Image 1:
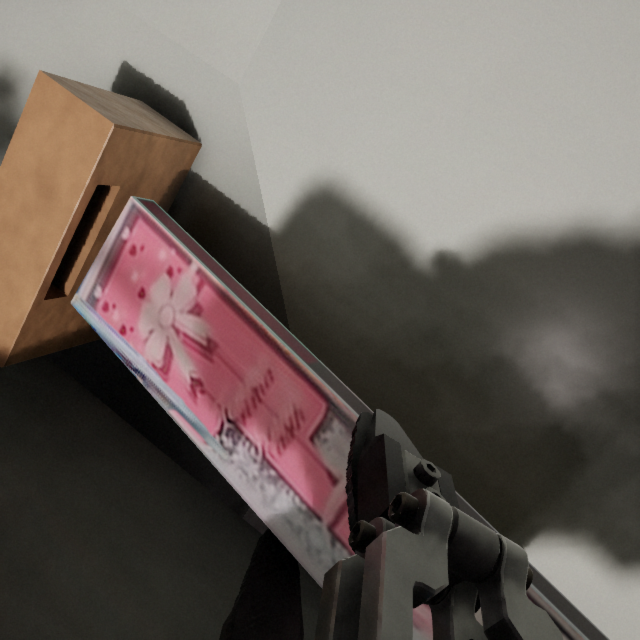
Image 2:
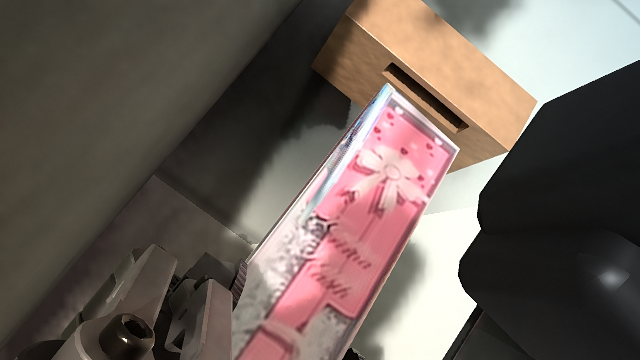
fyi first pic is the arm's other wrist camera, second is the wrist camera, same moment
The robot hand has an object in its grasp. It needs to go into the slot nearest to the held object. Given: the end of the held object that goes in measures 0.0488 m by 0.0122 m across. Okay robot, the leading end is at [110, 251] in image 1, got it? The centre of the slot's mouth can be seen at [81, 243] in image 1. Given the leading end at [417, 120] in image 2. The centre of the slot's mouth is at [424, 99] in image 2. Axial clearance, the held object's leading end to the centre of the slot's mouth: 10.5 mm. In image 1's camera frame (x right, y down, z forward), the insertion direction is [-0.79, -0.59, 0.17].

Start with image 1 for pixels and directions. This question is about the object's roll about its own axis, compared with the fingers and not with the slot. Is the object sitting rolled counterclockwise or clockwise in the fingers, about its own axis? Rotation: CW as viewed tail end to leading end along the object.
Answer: Clockwise
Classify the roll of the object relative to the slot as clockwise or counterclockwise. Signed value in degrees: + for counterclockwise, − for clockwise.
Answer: -1
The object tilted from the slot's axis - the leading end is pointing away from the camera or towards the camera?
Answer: Away
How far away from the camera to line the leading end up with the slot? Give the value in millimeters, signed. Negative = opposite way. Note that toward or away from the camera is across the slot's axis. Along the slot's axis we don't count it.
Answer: -0.8
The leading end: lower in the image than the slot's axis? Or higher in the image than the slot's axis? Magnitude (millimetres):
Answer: 4.3 mm higher
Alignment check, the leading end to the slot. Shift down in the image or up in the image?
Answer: Down
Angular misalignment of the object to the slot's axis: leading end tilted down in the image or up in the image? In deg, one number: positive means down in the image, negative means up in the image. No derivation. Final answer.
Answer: -7
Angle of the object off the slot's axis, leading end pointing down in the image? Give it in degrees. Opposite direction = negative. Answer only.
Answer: -7
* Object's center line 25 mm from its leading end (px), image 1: [152, 294]
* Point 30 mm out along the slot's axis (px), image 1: [141, 290]
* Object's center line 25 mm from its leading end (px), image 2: [395, 154]
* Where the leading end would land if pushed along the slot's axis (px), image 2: [427, 105]
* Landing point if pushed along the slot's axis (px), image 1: [90, 235]
